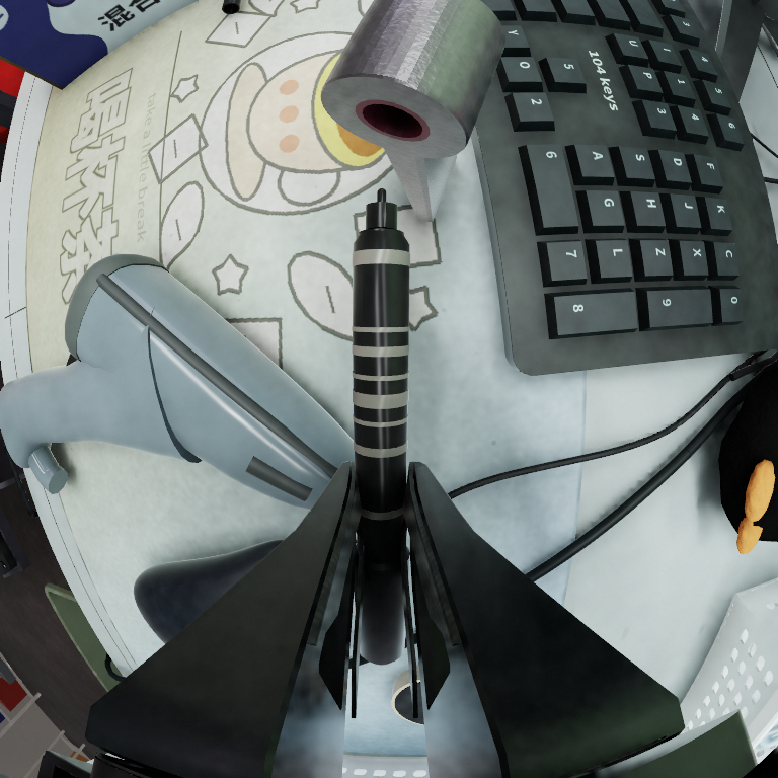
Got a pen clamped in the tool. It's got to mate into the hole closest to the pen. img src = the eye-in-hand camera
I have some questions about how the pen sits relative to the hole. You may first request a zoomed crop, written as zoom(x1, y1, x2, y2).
zoom(130, 0, 530, 400)
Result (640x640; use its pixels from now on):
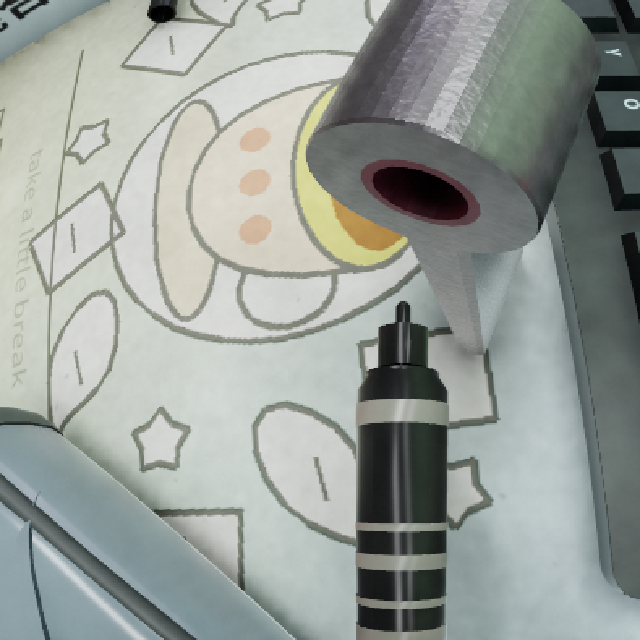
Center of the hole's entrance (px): (420, 194)
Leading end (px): (403, 301)
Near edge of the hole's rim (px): (428, 172)
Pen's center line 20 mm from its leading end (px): (402, 440)
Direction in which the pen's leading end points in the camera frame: [0.01, -0.98, -0.21]
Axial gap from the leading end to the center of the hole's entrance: 13.1 mm
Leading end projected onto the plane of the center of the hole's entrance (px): (435, 224)

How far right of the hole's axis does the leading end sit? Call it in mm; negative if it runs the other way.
+3.5

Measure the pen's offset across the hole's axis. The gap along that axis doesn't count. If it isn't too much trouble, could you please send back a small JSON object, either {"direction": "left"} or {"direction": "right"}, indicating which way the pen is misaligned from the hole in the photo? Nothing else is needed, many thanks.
{"direction": "right"}

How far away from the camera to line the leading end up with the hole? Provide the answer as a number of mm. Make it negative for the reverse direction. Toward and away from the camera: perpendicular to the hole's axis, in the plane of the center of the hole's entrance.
-7.4

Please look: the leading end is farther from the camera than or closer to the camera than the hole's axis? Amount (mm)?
7.4 mm farther

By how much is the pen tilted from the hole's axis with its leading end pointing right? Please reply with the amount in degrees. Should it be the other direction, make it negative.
-19

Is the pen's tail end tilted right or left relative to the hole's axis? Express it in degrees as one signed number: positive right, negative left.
+19
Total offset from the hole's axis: 8.2 mm
